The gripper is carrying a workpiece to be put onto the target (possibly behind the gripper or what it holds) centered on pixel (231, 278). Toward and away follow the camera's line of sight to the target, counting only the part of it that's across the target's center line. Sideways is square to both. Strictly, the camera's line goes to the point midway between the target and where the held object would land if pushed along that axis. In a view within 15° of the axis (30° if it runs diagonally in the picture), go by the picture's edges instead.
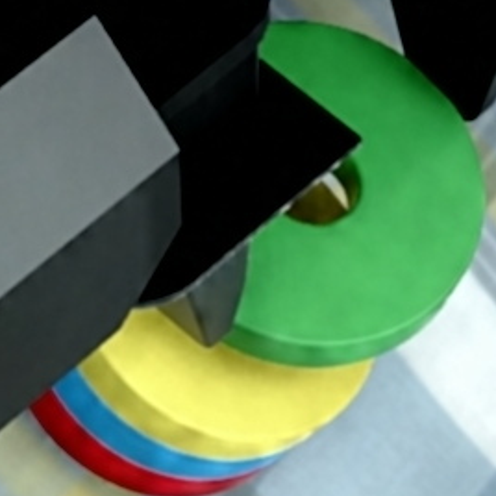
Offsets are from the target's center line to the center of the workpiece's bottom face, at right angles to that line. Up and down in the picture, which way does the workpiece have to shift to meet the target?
Down
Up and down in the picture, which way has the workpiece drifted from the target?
Up
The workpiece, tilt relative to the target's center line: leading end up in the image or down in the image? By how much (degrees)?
Down, 9.9 deg
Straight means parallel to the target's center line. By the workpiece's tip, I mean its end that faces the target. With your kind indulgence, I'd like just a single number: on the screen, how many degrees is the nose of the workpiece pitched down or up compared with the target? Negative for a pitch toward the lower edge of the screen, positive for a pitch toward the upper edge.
-9.9°
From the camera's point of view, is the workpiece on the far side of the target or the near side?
The far side
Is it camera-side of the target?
No.
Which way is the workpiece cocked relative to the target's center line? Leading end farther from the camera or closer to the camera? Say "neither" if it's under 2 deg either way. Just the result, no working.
Farther
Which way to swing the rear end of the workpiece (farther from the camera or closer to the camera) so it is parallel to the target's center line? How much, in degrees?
Farther, 11.5 deg
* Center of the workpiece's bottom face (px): (300, 205)
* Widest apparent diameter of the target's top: 348 px
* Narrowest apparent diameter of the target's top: 283 px
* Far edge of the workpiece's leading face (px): (410, 98)
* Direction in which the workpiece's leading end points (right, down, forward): [-0.21, 0.31, 0.93]
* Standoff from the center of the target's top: 11.5 mm
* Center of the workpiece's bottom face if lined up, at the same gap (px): (271, 243)
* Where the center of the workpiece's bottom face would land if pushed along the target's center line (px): (260, 242)
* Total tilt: 15.1 deg
